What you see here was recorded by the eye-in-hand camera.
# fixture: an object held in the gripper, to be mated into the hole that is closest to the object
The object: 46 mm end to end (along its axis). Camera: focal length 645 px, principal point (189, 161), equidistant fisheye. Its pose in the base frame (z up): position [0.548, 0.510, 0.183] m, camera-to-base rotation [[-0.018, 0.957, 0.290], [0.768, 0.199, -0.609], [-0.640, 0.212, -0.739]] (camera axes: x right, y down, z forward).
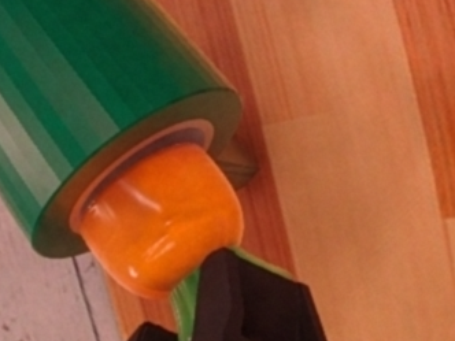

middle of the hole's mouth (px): (143, 180)
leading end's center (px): (141, 192)
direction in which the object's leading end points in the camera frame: [-0.58, -0.73, 0.35]
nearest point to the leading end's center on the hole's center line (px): (146, 184)
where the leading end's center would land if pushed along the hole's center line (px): (138, 188)
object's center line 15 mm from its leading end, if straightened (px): (176, 239)
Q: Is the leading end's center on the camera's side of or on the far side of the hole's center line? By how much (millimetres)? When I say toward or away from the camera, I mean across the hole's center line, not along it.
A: 3 mm to the far side
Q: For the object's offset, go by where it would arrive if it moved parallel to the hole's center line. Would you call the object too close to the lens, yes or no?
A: No
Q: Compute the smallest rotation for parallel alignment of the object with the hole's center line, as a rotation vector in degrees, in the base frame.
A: [-2, 1, -1]
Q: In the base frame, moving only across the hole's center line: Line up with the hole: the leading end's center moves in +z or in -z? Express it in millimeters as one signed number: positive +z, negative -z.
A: 0
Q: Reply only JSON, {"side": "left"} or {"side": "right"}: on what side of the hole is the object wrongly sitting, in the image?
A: {"side": "left"}
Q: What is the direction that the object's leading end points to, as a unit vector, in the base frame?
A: [-0.59, -0.80, -0.04]
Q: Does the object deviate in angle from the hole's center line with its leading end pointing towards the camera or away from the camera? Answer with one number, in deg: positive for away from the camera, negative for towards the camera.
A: 3
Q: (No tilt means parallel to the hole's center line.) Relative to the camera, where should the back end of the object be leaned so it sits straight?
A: Away from the camera
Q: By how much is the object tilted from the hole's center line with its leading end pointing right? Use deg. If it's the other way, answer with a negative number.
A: 1
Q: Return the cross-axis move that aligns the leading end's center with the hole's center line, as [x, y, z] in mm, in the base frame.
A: [-2.7, 2.1, 0.4]
